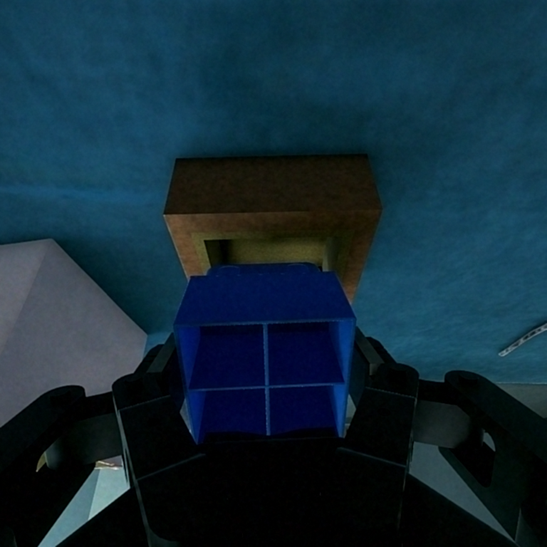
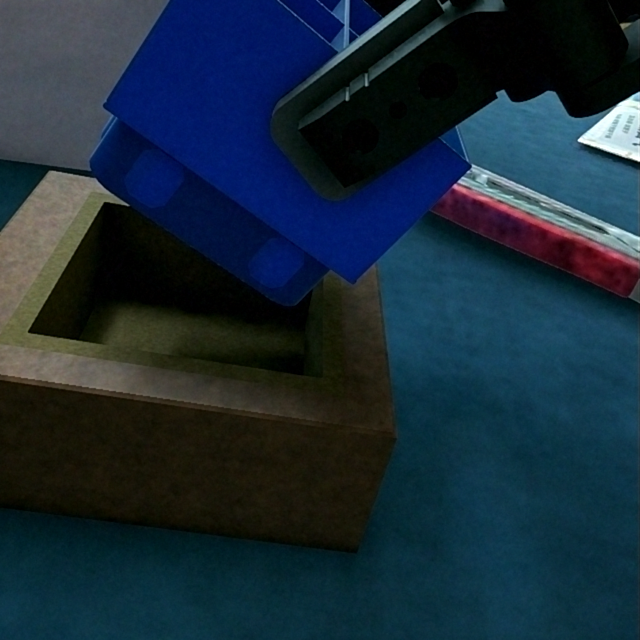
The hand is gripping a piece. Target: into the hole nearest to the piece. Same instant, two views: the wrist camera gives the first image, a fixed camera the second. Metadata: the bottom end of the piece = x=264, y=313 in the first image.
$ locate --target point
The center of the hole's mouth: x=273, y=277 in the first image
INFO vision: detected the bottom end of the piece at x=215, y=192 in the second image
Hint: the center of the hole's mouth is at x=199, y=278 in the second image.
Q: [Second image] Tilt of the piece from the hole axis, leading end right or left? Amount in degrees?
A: Left, 27.8°

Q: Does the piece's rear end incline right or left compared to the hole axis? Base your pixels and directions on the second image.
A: Right

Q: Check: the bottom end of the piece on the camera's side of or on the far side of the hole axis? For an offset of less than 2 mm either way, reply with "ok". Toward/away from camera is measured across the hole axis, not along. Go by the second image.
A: Far side

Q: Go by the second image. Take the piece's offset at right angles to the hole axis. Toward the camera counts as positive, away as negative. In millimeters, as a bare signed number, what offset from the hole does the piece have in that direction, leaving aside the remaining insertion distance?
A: -5.4

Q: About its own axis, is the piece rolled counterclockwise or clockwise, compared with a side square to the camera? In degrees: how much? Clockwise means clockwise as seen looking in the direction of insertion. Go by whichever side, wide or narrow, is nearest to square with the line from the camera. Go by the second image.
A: Counterclockwise, 8.7°

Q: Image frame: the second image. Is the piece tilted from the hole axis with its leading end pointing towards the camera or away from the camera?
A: Away

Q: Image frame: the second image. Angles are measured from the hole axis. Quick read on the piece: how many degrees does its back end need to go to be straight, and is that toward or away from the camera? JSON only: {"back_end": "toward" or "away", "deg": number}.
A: {"back_end": "away", "deg": 4.8}
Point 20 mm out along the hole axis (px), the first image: x=274, y=308
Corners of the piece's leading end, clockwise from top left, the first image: x=203, y=265, x=321, y=261, x=317, y=354, x=213, y=359
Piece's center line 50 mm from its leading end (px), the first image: x=267, y=382
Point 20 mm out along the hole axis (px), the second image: x=206, y=212
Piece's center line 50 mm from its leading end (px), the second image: x=340, y=35
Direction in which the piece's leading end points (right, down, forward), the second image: [-0.63, 0.61, 0.48]
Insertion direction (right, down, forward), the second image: [-0.19, 0.80, 0.56]
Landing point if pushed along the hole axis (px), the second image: x=206, y=268
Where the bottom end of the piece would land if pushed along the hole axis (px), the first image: x=264, y=277
